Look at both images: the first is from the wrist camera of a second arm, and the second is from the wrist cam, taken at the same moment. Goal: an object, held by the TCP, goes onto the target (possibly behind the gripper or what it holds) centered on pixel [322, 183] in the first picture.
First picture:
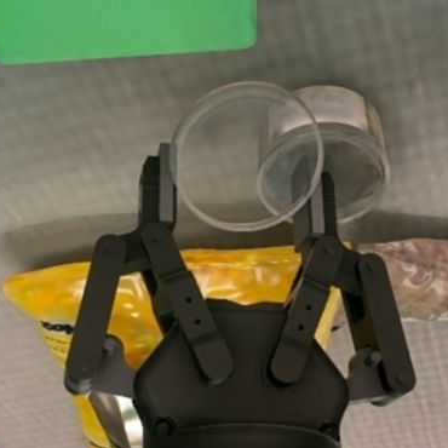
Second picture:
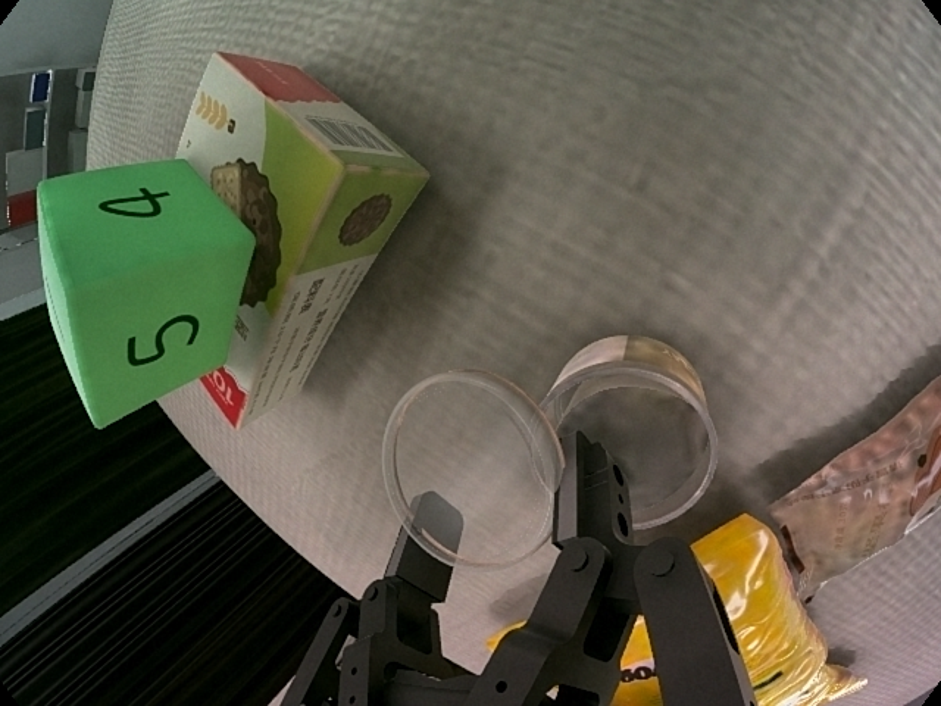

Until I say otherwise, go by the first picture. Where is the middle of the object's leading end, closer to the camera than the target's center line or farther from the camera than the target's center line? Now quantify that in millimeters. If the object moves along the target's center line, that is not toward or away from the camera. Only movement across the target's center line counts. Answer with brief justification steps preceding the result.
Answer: The first picture: leading end at (246, 156), target at (322, 183)
The second picture: leading end at (469, 472), target at (619, 461)
Let g be the gap along the axis, d the offset away from the first picture's camera, and s the offset to the right in the first picture
s ≈ -31.9 mm
In the first picture it looks -13.9 mm out along the axis: 0.71 g + 0.7 d + 0.04 s = -13.9
In the second picture it looks -43.5 mm across the axis (right is positive): 0.77 d + 0.63 s = -43.5
Solving: g = 12.2 mm, d = -30.4 mm
Answer: closer, 30.4 mm
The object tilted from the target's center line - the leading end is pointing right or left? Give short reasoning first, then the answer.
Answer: Leading end at (246, 156)
10 mm back along its center line: (249, 166)
If it were straight, that would be at (246, 173)
The difference has a component of 4.3 px right
At about 2.5 px/mm, that's 4.3 / 2.5 = 1.7 mm
Its rear end leans asin(1.7 / 10) = 10° that way, so its leading end points left
Answer: left
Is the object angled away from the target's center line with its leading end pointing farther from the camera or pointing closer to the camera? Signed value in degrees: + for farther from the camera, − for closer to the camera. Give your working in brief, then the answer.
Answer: Leading end at (246, 156)
10 mm back along its center line: (249, 166)
If it were straight, that would be at (246, 173)
The difference has a component of 6.2 px closer to the camera
At about 1.81 px/mm, that's 6.2 / 1.81 = 3.4 mm
Its rear end leans asin(3.4 / 10) = 20° that way, so its leading end points farther from the camera
Answer: 20
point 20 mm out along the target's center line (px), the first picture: (325, 216)
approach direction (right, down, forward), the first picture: [0.01, -0.79, 0.62]
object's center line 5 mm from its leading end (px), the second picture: (460, 476)
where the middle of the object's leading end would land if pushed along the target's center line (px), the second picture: (484, 450)
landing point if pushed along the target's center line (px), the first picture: (245, 136)
